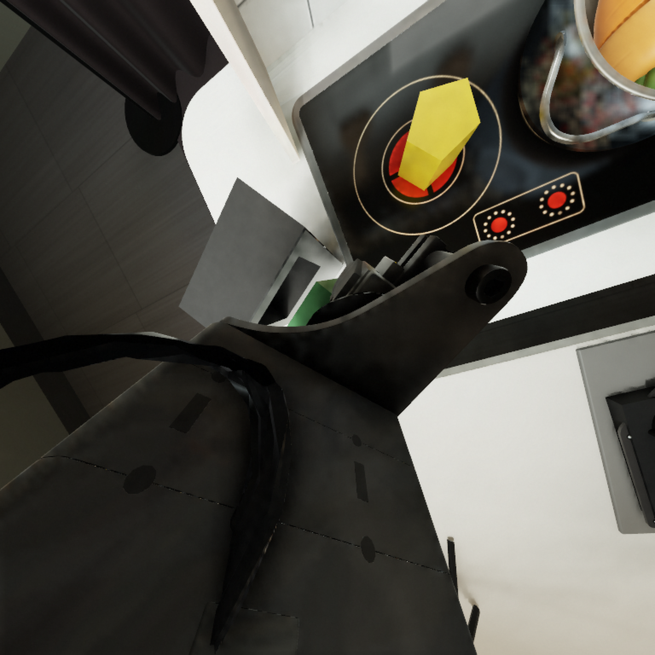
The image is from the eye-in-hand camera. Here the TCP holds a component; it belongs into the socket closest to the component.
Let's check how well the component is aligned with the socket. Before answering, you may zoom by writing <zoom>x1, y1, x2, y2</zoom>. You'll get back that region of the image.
<zoom>220, 210, 400, 390</zoom>
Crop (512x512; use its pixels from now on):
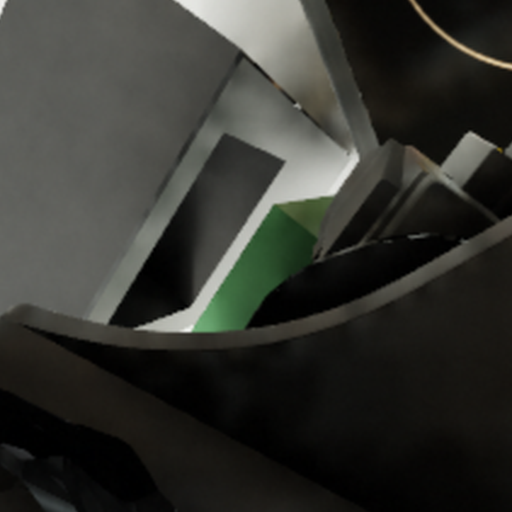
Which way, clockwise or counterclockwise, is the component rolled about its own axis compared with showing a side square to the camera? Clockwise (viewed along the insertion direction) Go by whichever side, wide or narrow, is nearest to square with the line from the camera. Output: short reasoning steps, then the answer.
Across its leading end, its midline runs from (204, 354) to (310, 197)
Square to the camera, that would run from (190, 360) to (317, 202)
So it's rolled about 22° counterclockwise
Answer: Counterclockwise
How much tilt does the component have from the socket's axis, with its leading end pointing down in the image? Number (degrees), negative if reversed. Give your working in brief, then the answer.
Leading end at (253, 281)
10 mm back along its center line: (295, 315)
If it were straight, that would be at (296, 314)
The difference has a component of 1.6 px down in the image
At about 5.45 px/mm, that's 1.6 / 5.45 = 0.3 mm
Its tail end leans asin(0.3 / 10) = 2° that way, so its leading end points up in the image
Answer: -2
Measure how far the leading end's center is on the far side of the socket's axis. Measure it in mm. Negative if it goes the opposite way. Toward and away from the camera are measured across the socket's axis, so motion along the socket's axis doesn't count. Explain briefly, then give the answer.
Leading end at (253, 281), socket at (203, 240)
Gap along the axis ≈ 13.2 mm
Pushed straight in, it lands at (197, 238)
Its miss has a component of 5.9 px closer to the camera
Scale that way ≈ 1.57 px/mm
Offset = 5.9 / 1.57 = 3.8 mm
Answer: -3.8
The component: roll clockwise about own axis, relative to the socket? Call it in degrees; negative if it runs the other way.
-7
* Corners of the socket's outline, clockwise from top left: (223, 132), (286, 161), (190, 307), (95, 343)
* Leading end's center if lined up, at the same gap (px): (257, 281)
